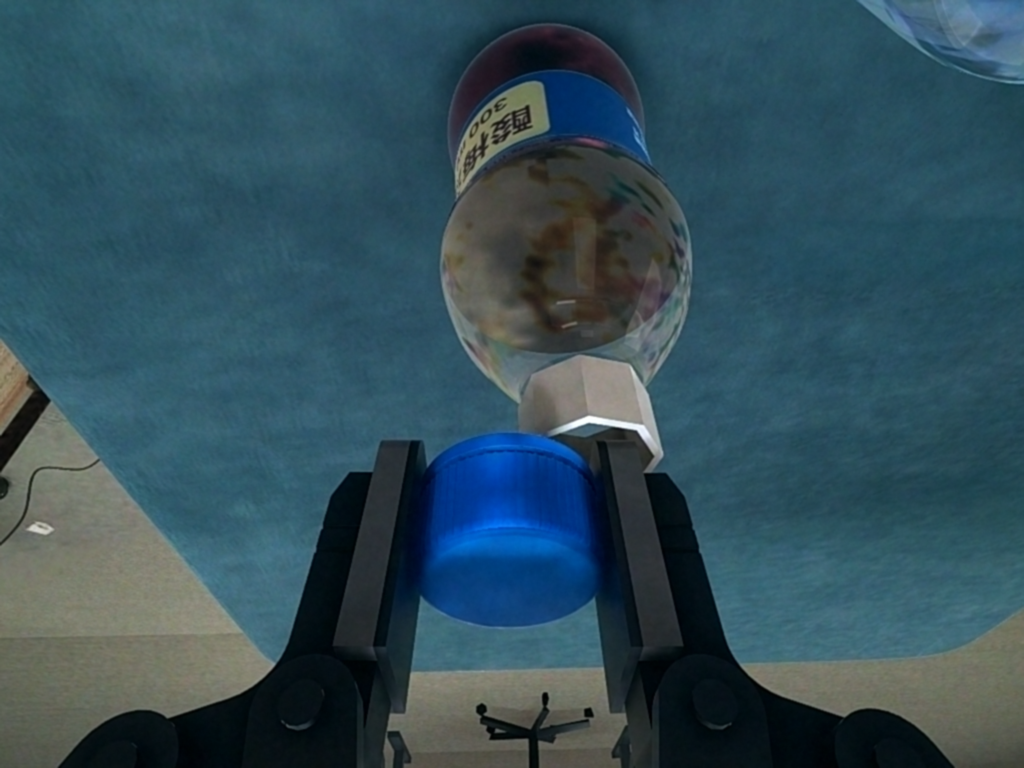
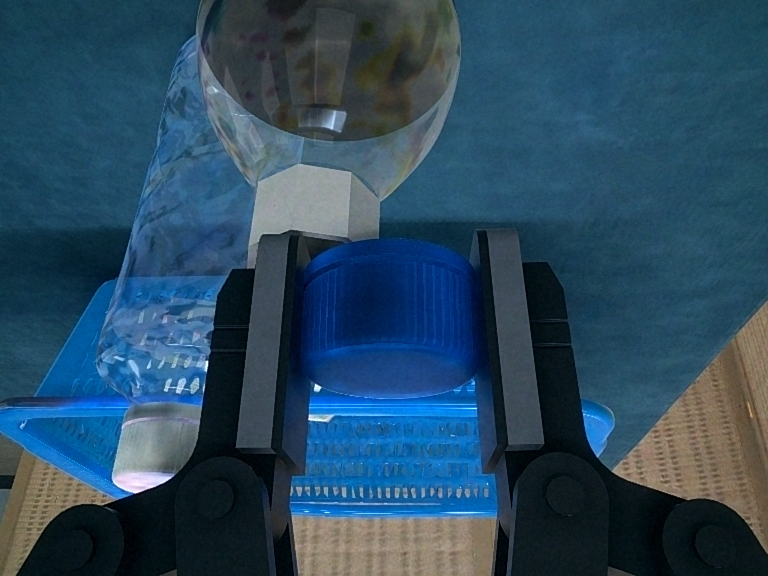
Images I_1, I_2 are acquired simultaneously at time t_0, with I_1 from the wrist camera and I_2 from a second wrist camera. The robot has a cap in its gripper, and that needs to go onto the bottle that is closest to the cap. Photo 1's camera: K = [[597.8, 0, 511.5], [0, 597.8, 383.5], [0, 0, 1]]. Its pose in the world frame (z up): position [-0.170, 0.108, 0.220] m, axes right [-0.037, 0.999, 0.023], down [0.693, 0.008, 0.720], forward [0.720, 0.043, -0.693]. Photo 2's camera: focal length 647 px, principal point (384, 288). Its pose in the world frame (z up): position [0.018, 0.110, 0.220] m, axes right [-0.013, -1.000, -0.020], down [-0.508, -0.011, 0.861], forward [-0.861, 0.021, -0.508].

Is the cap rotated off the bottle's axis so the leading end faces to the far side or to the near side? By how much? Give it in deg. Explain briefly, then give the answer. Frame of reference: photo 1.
If it were straight, the cap would be seen about 56° from end-on
It's seen about 51° from end-on
Its rear end leans 56 - 51 = 5° to the near side, so its leading end points to the far side
=> far side, 5°

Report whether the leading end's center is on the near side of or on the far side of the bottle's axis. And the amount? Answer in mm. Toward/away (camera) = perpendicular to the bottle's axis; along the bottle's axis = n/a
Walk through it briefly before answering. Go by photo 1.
Photo 1: leading end at (508, 492), bottle at (590, 462)
Photo 2: leading end at (389, 280), bottle at (311, 268)
Let g be the gap along the axis, d the offset away from photo 1's camera, and s the offset to the right in photo 1
s ≈ -15.0 mm
In photo 1 it looks 3.4 mm out along the axis: 0.81 g + 0.58 d + 0.05 s = 3.4
In photo 2 it looks 0.7 mm out along the axis: 0.85 g - 0.51 d + 0.15 s = 0.7
Solving: g = 4.2 mm, d = 1.3 mm
=> far side, 1.3 mm

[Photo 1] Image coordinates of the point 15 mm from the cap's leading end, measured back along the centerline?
(509, 568)

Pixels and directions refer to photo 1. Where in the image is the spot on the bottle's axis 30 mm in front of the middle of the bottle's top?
(614, 632)

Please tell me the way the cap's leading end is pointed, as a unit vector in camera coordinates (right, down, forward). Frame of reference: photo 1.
[-0.02, -0.66, 0.75]

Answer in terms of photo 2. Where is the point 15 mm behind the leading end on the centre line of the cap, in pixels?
(389, 359)

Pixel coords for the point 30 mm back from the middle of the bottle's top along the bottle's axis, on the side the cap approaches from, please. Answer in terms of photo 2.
(297, 424)

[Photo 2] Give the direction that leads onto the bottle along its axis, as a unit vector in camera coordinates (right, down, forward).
[0.02, -0.86, 0.51]

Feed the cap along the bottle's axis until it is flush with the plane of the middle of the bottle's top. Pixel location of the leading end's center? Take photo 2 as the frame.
(390, 260)

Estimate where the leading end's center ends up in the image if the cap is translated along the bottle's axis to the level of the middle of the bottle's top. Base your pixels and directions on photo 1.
(507, 472)

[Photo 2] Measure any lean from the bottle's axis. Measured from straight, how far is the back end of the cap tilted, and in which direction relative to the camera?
5°, away from the camera

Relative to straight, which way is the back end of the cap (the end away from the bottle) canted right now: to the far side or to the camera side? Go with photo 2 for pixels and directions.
Far side
